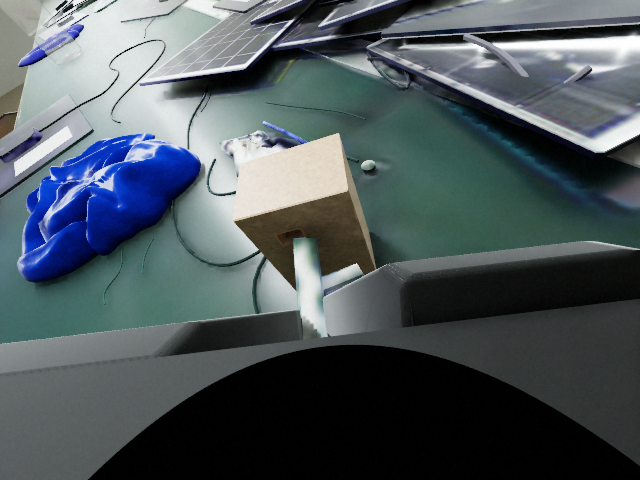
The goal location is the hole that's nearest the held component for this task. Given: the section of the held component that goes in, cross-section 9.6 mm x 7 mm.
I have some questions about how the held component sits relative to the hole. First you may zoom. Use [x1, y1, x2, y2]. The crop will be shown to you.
[220, 160, 370, 310]
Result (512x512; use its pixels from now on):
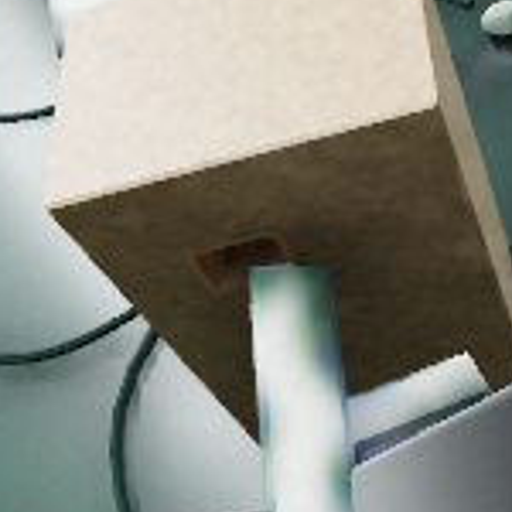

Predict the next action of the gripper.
Roll the held component 22° counterclockwise, as seen from its tail end. Move the held component 5 mm left and 3 mm farther from the camera. Then guide it straight in.

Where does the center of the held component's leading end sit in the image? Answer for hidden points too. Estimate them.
(289, 276)

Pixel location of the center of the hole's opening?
(243, 263)

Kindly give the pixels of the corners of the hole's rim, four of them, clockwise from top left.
(190, 255), (272, 235), (294, 271), (216, 290)

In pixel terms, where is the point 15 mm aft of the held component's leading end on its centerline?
(293, 391)

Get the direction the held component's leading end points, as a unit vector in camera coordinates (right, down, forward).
[-0.06, -0.82, 0.57]

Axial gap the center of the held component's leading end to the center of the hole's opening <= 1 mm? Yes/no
No

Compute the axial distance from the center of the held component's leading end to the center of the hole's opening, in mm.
4

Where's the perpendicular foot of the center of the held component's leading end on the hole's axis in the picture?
(243, 292)

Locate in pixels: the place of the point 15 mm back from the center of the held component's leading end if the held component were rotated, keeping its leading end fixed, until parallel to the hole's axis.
(294, 390)

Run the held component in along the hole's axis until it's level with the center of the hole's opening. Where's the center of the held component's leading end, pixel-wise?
(288, 247)
